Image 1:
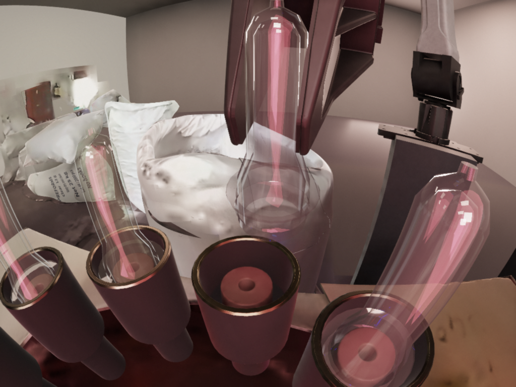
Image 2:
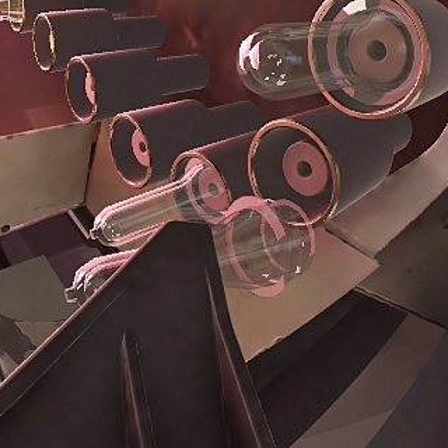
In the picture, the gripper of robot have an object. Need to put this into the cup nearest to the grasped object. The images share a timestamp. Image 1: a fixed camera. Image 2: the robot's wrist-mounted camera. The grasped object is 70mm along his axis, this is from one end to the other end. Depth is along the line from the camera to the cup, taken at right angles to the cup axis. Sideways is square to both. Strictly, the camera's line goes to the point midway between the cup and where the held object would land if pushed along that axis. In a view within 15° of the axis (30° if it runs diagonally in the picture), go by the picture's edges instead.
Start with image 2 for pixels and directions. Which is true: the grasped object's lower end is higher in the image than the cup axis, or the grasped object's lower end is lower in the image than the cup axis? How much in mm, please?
lower, 17.3 mm
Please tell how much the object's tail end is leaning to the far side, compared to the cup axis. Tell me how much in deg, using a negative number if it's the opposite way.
4
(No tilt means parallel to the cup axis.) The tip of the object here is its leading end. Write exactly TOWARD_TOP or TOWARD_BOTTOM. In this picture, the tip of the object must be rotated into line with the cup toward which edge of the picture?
TOWARD_TOP
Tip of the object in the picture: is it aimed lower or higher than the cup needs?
lower
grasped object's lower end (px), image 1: [272, 215]
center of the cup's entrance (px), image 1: [245, 268]
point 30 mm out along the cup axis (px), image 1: [243, 193]
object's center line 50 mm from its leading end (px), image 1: [276, 75]
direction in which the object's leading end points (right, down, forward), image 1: [0.01, 0.77, 0.63]
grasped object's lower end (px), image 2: [286, 238]
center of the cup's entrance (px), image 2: [289, 176]
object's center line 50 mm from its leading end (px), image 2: [141, 278]
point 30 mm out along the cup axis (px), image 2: [227, 204]
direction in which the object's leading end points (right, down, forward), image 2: [0.87, -0.11, 0.49]
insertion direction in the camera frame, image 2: [0.77, -0.23, 0.60]
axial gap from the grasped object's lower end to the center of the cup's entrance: 12.7 mm
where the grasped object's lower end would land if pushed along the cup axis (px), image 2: [308, 224]
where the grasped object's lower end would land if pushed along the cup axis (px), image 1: [270, 242]
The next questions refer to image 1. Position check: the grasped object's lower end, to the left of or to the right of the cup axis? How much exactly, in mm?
right, 9.3 mm
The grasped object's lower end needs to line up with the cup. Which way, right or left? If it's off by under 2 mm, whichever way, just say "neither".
left
